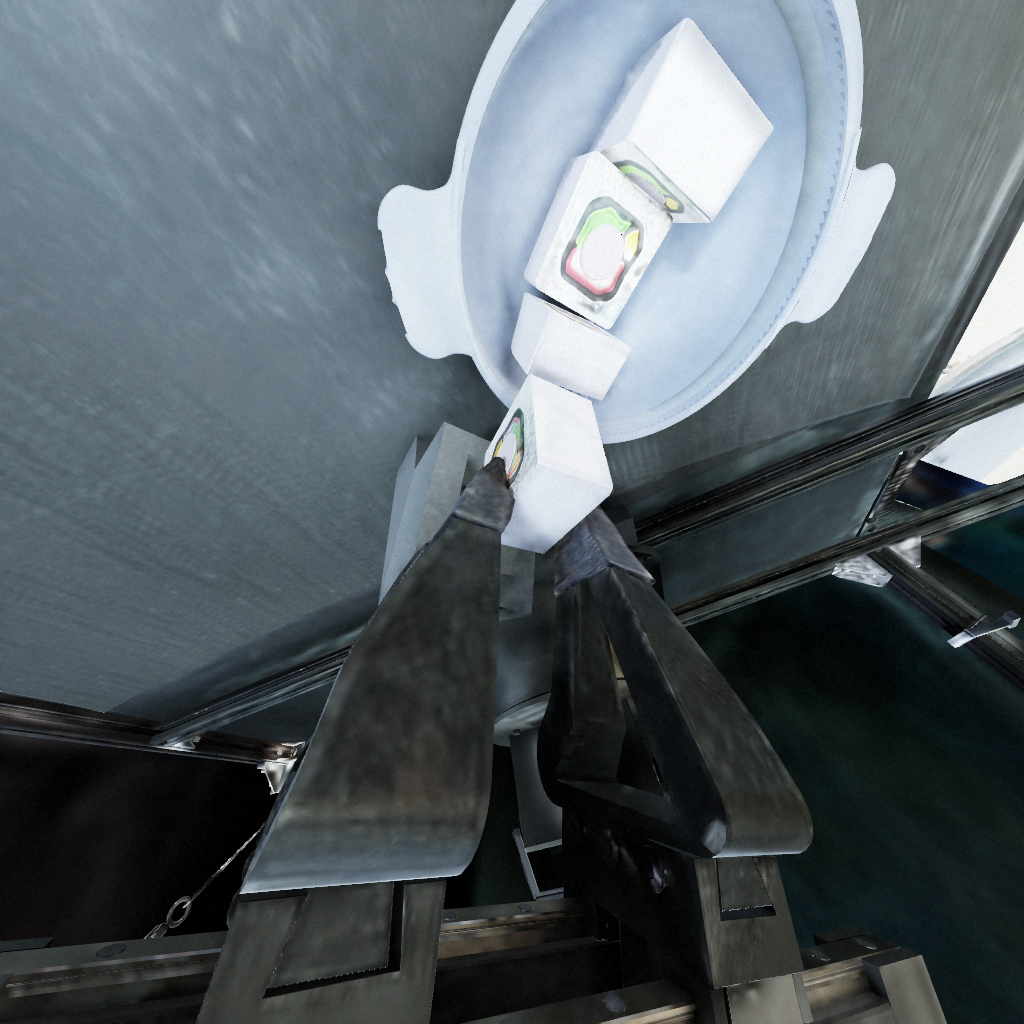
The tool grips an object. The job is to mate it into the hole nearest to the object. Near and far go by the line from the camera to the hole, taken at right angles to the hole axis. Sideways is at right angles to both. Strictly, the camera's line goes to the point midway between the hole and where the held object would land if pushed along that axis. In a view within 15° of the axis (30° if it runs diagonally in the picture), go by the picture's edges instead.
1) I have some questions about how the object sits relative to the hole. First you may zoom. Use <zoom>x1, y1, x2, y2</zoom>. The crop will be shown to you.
<zoom>410, 390, 630, 610</zoom>
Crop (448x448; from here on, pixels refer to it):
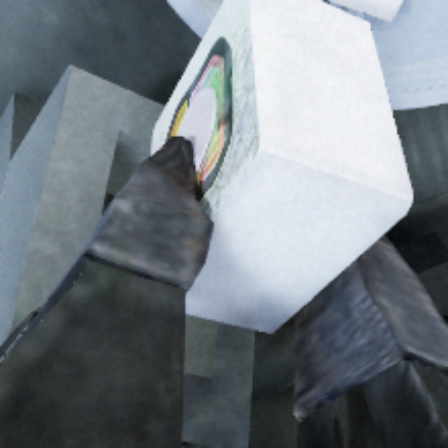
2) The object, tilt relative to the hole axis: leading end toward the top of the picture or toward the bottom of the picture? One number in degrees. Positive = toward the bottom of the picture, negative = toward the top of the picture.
11.7
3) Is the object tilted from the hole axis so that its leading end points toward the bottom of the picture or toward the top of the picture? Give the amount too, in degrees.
11.7° down
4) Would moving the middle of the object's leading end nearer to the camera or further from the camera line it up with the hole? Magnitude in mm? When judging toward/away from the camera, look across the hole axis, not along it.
5.9 mm nearer
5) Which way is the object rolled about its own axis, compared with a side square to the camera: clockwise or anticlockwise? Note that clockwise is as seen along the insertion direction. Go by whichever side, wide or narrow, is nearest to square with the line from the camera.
Anticlockwise
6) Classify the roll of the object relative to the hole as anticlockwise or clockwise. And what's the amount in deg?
0.4° anticlockwise
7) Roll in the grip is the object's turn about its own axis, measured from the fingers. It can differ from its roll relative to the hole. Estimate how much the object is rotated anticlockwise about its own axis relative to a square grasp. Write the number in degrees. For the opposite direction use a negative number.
4.2
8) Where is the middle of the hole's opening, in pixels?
(163, 250)
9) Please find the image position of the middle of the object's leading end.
(206, 227)
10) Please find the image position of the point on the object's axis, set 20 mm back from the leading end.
(262, 154)
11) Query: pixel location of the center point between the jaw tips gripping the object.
(259, 182)
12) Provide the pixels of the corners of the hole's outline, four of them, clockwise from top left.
(117, 129), (231, 176), (214, 379), (77, 345)
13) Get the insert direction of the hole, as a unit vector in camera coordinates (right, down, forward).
[-0.51, 0.34, 0.79]
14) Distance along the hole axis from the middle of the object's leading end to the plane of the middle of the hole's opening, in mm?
6.1 mm
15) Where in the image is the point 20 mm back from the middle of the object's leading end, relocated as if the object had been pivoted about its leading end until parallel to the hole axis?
(273, 178)
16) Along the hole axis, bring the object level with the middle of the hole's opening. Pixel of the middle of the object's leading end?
(189, 239)
